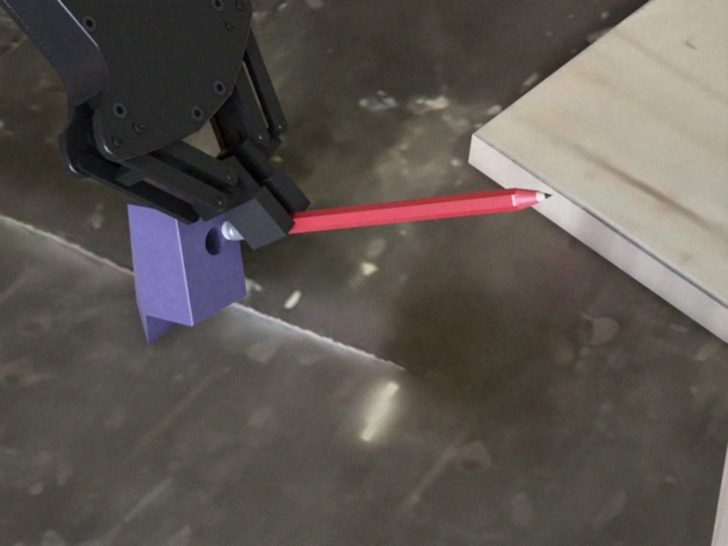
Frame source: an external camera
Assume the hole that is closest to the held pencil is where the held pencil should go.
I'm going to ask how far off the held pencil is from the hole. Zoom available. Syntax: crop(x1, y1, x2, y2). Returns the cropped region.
crop(180, 180, 280, 280)
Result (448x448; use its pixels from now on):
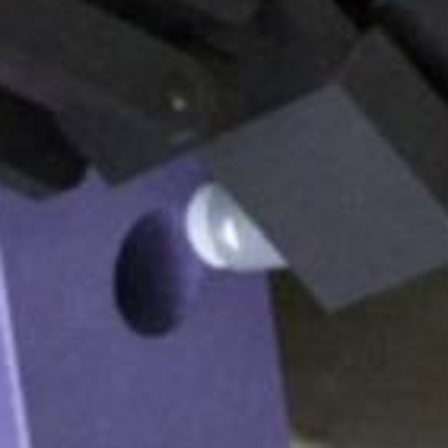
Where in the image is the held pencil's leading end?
(208, 224)
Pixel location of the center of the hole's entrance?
(159, 272)
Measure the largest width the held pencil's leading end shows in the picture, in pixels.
86
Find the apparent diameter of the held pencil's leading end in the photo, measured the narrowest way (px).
56
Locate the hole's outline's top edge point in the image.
(171, 207)
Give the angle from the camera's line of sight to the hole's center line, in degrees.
48
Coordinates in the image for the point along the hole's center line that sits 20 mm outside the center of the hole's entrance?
(351, 310)
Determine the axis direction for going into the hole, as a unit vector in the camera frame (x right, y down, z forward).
[-0.79, -0.16, 0.60]
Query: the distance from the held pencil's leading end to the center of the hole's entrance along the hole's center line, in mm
1
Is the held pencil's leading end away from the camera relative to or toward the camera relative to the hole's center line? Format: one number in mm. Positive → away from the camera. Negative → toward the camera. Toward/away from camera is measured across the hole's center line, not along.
4
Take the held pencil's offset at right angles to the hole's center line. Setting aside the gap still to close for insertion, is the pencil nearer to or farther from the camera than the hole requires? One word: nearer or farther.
farther
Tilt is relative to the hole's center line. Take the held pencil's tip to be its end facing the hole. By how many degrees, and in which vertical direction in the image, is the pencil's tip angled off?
13° down
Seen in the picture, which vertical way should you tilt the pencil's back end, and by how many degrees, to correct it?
Down, 13°
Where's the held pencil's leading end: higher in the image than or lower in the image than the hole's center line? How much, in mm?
4 mm higher
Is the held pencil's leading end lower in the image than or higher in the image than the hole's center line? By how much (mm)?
4 mm higher
